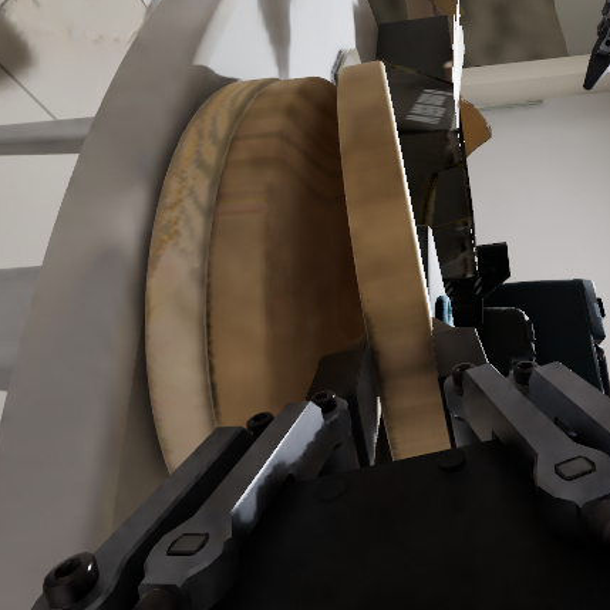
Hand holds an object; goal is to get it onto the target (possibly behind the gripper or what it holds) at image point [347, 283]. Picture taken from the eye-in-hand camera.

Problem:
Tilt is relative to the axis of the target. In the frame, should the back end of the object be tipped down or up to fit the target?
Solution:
down

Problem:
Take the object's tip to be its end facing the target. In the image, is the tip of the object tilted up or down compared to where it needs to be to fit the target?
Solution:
down

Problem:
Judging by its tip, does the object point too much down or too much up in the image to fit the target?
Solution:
down

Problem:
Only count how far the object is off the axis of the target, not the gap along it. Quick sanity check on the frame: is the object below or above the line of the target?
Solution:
Above

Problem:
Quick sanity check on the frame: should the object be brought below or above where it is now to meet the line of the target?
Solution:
Below

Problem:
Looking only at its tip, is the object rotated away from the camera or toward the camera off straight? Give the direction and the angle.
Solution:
Toward the camera, 6°
